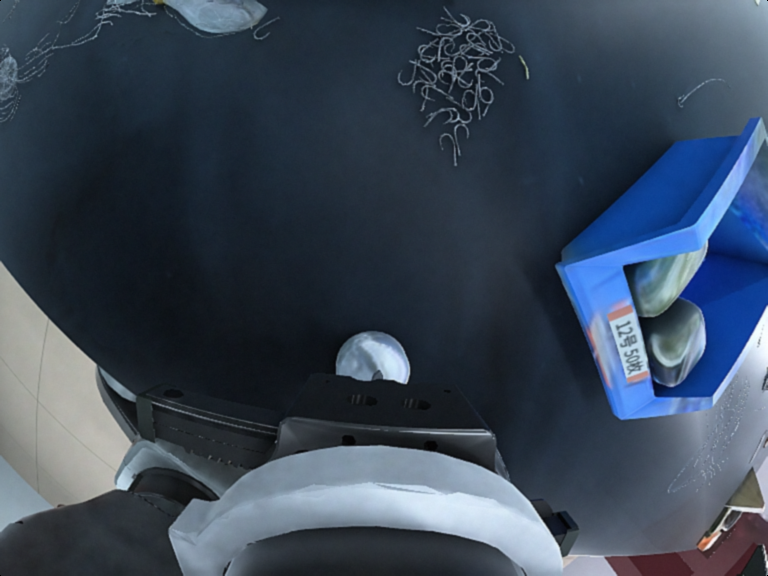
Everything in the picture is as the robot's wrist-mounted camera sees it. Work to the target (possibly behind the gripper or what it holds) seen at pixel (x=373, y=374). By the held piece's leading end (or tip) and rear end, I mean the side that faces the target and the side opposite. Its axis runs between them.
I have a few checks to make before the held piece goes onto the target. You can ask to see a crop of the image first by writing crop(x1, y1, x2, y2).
crop(320, 320, 440, 440)
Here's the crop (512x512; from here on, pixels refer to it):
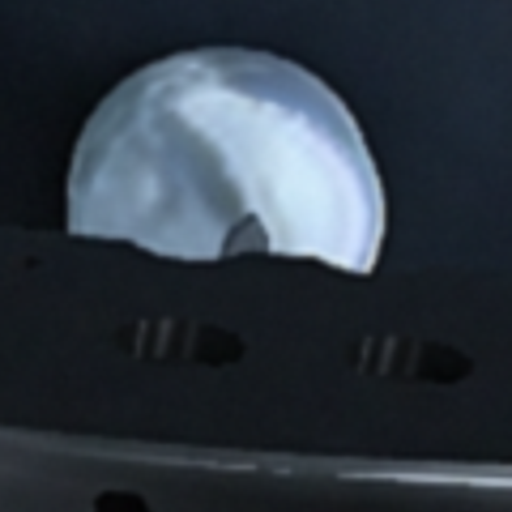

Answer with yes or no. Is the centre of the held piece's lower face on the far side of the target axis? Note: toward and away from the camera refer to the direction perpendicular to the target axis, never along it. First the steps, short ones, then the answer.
Leading end at (233, 284), target at (228, 232)
Gap along the axis ≈ 7.6 mm
Pushed straight on, it lands at (227, 252)
Its miss has a component of 19.4 px away from the camera
Scale that way ≈ 7.58 px/mm
Offset = 19.4 / 7.58 = 2.6 mm
Final answer: yes
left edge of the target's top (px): (75, 259)
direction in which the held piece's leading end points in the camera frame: [0.01, -0.21, 0.98]
